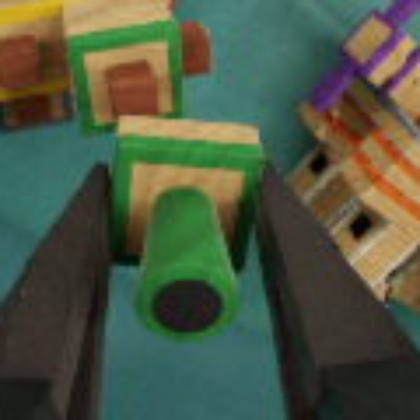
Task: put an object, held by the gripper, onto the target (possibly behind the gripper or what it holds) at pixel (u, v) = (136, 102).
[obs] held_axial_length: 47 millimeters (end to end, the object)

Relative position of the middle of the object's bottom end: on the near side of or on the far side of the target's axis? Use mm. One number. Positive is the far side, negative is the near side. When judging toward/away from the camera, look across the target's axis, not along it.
4.4
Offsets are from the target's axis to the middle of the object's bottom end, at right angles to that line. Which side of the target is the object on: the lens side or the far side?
the far side
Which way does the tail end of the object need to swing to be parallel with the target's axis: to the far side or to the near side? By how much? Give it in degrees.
Far side, 10°
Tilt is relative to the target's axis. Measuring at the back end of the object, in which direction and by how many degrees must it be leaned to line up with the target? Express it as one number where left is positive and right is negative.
-9°
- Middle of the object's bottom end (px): (180, 178)
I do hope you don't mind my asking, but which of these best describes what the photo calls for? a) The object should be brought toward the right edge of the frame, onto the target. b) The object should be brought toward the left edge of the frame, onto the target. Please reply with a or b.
b
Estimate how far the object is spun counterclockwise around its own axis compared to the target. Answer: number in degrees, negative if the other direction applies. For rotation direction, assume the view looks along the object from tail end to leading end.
-11
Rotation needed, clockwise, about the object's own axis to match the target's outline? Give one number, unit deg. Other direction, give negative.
-11
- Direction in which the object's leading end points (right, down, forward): [0.02, -0.44, 0.90]
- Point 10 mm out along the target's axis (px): (142, 121)
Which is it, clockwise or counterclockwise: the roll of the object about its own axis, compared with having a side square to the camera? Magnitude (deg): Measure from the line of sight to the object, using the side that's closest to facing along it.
Clockwise, 9°
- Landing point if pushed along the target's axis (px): (154, 110)
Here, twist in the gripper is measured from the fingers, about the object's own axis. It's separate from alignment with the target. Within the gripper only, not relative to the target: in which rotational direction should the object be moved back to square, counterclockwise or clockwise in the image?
Counterclockwise
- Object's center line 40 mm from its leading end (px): (186, 283)
